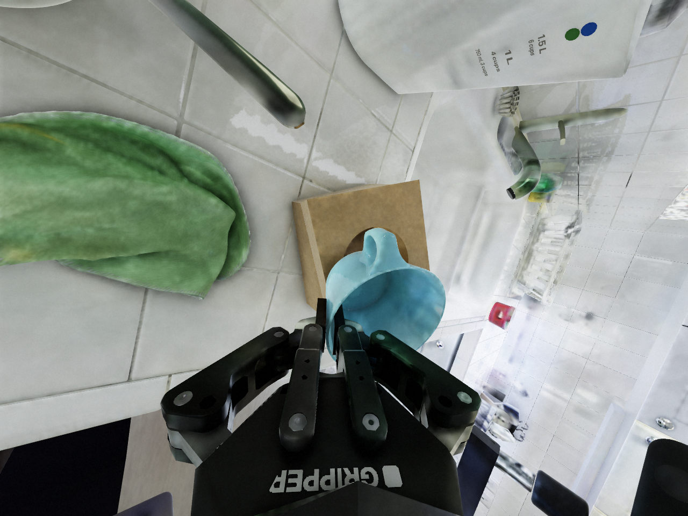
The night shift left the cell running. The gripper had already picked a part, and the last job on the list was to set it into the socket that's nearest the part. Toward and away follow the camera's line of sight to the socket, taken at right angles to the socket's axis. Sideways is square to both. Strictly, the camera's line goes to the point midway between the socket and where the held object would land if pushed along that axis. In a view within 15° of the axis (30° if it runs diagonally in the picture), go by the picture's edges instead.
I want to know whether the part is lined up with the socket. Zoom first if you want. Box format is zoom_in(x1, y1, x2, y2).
zoom_in(230, 200, 460, 430)
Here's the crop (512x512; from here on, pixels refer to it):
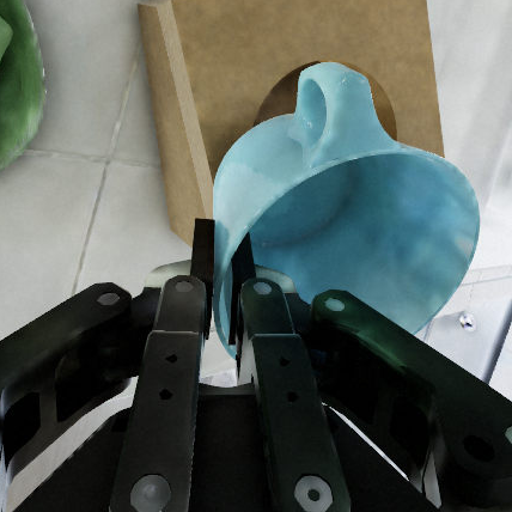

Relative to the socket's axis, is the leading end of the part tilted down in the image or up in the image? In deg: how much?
Up, 17°

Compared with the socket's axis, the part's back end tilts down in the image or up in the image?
Down

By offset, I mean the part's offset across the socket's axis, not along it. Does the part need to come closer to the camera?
No.

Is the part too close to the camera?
Yes.

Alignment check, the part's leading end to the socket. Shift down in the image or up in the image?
Up

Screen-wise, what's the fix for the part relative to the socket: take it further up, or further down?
Take it further up on the screen.
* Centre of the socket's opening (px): [327, 144]
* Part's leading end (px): [285, 179]
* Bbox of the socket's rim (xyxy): [249, 59, 396, 225]
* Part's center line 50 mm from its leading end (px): [336, 253]
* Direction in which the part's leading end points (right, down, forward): [-0.31, -0.44, 0.84]
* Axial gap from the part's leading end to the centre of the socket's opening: 0.96 cm
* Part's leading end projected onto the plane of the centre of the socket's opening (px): [276, 175]
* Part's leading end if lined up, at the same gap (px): [338, 148]
